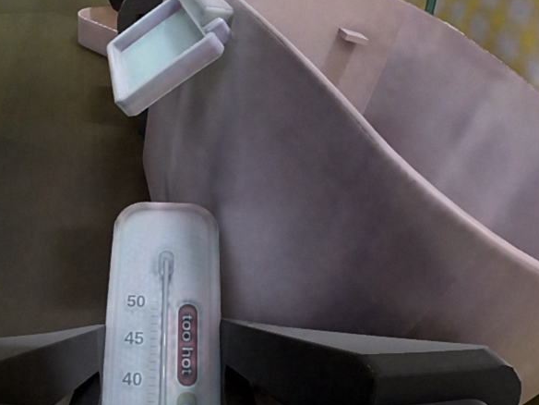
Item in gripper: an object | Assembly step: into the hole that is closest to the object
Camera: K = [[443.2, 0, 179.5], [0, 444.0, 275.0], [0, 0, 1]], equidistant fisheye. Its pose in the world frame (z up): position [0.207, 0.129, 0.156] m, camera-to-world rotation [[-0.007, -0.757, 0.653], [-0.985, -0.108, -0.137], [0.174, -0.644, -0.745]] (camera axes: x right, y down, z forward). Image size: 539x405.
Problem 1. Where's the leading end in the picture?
(166, 210)
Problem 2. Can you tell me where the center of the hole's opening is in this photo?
(161, 25)
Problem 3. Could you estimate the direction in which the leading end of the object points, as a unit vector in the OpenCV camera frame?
[0.01, -0.91, 0.42]
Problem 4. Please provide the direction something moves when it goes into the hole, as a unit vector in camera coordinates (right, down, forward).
[-0.01, -0.76, 0.65]
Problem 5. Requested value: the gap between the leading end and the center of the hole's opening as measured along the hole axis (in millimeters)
155.1 mm
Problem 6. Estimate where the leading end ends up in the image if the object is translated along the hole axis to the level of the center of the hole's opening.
(171, 39)
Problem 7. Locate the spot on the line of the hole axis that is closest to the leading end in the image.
(147, 186)
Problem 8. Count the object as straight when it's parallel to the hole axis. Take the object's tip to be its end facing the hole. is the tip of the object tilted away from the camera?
no
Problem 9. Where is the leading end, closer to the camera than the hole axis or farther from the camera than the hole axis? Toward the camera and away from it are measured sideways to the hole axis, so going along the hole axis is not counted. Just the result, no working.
farther
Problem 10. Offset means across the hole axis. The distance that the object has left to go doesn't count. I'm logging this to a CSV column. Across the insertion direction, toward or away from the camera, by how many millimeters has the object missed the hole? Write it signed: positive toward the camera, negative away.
-8.5
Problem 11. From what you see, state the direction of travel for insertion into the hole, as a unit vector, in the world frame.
[1.00, 0.00, 0.00]
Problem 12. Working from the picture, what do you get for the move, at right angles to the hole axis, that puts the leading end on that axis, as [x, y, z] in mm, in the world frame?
[0.0, 7.0, 7.8]
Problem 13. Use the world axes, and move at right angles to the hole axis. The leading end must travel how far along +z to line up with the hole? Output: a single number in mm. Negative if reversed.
7.8
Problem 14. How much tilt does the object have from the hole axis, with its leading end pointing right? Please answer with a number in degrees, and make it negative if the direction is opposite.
0
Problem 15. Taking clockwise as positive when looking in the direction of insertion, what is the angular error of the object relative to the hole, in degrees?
-7°
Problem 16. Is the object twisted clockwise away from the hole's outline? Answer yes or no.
No
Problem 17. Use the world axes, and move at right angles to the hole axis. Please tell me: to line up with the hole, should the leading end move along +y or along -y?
+y
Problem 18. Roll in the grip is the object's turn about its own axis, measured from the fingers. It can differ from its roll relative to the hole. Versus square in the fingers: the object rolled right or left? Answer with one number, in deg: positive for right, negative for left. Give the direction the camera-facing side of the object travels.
0
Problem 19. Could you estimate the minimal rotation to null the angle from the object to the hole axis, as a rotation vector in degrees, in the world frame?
[0, 16, -2]
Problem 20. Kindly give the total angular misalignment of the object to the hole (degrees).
16 deg
